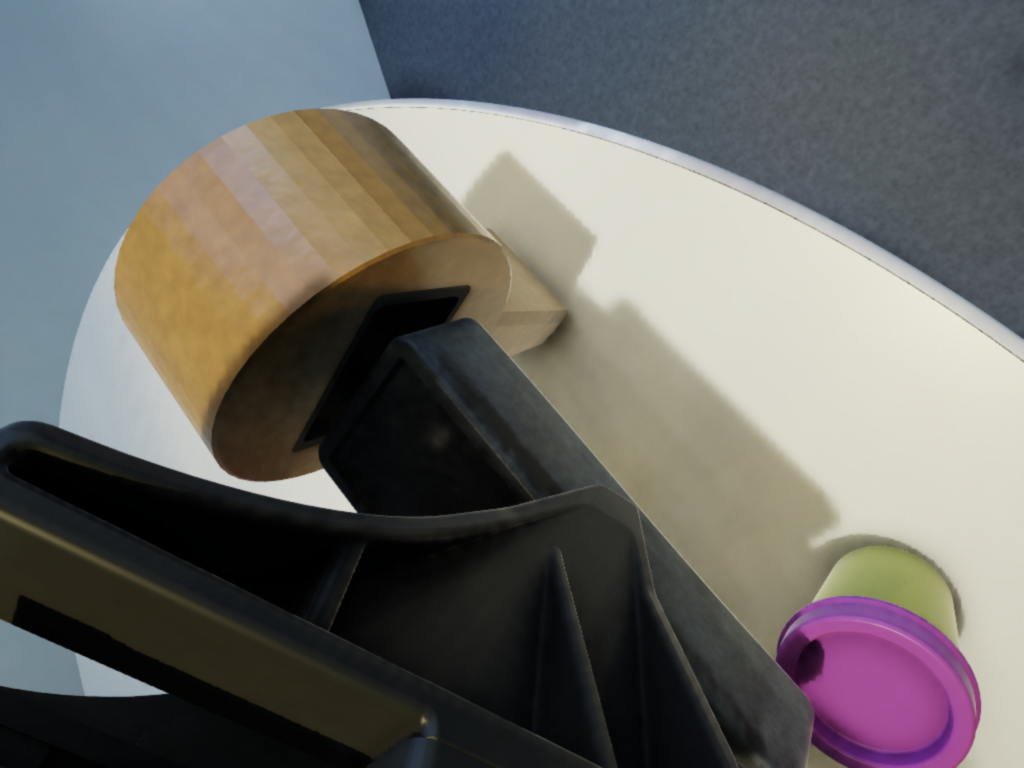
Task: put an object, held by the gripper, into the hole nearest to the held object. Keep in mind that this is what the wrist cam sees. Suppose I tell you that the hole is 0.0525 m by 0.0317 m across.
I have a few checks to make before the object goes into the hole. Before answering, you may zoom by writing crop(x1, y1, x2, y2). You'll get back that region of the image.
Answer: crop(180, 190, 600, 610)
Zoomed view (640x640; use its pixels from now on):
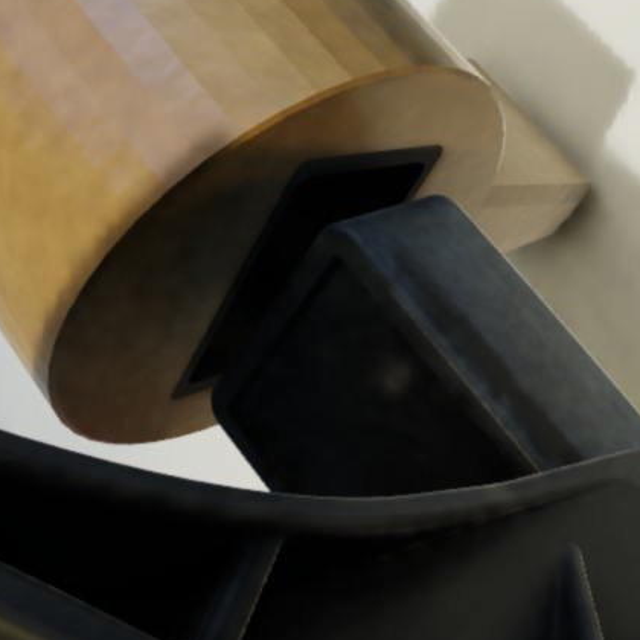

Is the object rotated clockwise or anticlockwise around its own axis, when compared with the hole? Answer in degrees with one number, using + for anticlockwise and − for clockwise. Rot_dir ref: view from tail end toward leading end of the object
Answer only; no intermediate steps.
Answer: 0

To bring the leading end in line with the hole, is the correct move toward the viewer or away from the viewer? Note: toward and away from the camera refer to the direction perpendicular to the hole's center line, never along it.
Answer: away

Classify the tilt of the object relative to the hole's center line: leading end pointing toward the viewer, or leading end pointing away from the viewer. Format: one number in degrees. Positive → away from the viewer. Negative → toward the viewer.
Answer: -5

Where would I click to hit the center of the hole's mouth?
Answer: (306, 274)

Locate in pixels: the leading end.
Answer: (319, 291)

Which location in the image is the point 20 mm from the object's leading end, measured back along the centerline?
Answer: (391, 378)

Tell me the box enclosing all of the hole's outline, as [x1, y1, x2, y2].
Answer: [185, 160, 429, 385]

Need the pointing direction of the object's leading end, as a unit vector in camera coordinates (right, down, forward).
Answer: [-0.65, -0.74, 0.19]

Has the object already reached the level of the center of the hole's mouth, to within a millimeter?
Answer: no

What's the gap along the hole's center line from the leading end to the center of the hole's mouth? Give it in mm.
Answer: 7.9 mm

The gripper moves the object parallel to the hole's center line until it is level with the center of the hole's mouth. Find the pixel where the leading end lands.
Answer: (293, 259)

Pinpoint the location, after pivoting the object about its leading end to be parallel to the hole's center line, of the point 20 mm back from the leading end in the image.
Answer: (389, 377)

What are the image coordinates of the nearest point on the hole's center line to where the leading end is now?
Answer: (331, 305)

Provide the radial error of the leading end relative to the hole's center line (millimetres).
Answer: 8.3 mm
